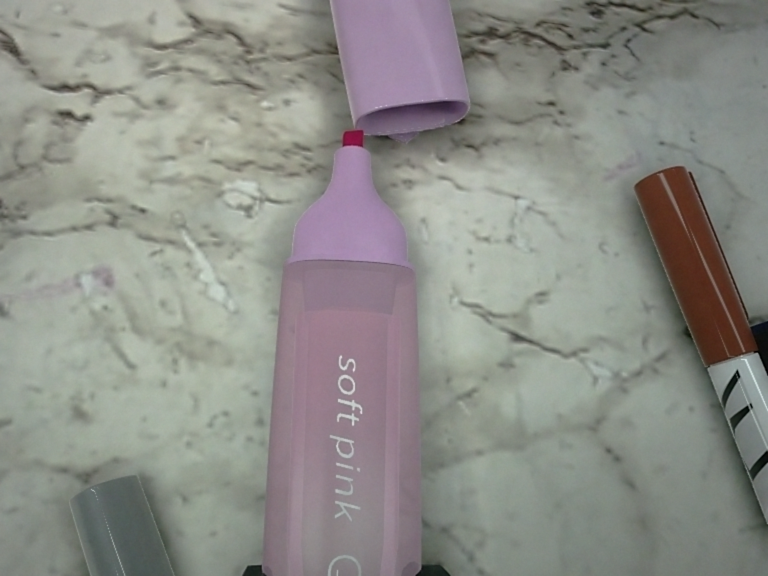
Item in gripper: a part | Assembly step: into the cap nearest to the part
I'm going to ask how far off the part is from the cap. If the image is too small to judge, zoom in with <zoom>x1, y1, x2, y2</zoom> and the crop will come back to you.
<zoom>120, 10, 500, 390</zoom>
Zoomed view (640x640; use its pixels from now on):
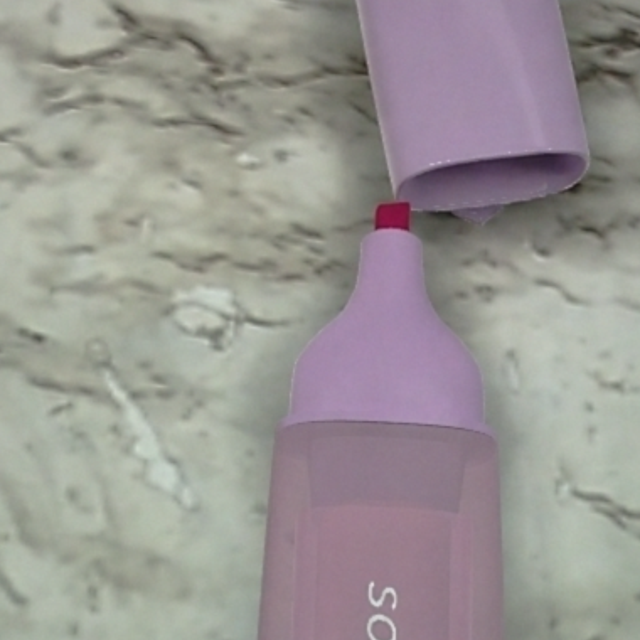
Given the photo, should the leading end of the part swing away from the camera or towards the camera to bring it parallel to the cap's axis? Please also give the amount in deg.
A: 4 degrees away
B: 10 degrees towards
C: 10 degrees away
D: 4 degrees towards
B
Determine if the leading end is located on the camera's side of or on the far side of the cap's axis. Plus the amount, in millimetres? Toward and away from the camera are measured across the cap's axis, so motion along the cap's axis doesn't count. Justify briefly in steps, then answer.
Leading end at (392, 201), cap at (493, 182)
Gap along the axis ≈ 0.5 mm
Pushed straight in, it lands at (392, 197)
Its miss has a component of 5.0 px towards the camera
Scale that way ≈ 3.22 px/mm
Offset = 5.0 / 3.22 = 1.6 mm
So: 1.6 mm to the camera's side
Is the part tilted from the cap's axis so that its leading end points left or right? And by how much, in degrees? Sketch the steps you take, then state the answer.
Leading end at (392, 201)
30 mm back along its center line: (386, 435)
If it were straight, that would be at (438, 443)
The difference has a component of 46.2 px left
At about 8.82 px/mm, that's 46.2 / 8.82 = 5.2 mm
Its back end leans asin(5.2 / 30) = 10° that way, so its leading end points right
So: 10 degrees right
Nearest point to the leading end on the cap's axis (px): (493, 185)
